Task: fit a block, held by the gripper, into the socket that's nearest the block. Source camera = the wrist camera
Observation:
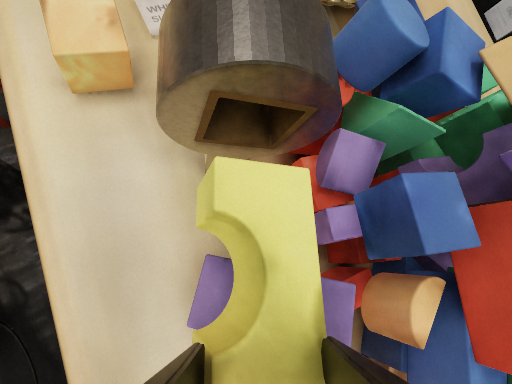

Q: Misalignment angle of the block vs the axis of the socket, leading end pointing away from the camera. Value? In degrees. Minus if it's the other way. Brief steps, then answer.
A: Leading end at (248, 178)
50 mm back along its center line: (252, 311)
If it were straight, that would be at (255, 310)
The difference has a component of 2.0 px towards the camera
At about 0.61 px/mm, that's 2.0 / 0.61 = 3.3 mm
Its tail end leans asin(3.3 / 50) = 4° that way, so its leading end points away from the camera
Final answer: +4

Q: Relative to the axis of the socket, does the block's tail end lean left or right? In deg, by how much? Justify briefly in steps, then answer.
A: Leading end at (248, 178)
50 mm back along its center line: (252, 311)
If it were straight, that would be at (255, 310)
The difference has a component of 2.8 px left
At about 2.8 px/mm, that's 2.8 / 2.8 = 1.0 mm
Its tail end leans asin(1.0 / 50) = 1° that way, so its leading end points right
Final answer: left, 1°

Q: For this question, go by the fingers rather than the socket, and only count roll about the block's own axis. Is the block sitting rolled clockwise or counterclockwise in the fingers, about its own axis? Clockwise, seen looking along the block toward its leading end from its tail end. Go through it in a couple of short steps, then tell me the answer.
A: Across its leading end, its midline runs from (204, 173) to (288, 182)
Square in the fingers, that would run from (204, 179) to (293, 176)
So it's rolled about 22° clockwise
Final answer: clockwise

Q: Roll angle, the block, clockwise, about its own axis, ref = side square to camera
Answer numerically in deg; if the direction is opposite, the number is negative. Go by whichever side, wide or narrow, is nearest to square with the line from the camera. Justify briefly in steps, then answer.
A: Across its leading end, its midline runs from (204, 173) to (288, 182)
Square to the camera, that would run from (204, 179) to (293, 176)
So it's rolled about 21° clockwise
Final answer: +21

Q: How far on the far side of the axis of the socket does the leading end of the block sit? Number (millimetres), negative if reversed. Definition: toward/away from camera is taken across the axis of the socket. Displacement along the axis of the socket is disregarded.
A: -6.3
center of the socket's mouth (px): (250, 126)
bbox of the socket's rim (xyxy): [202, 96, 306, 146]
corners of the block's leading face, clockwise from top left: (214, 154), (310, 167), (270, 193), (196, 187)
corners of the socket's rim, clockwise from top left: (219, 96), (306, 111), (271, 146), (202, 139)
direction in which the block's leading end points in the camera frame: [-0.04, -0.95, 0.30]
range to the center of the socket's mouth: 12.1 cm
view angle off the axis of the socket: 62°
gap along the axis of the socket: 26.6 mm
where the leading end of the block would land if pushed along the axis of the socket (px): (245, 119)
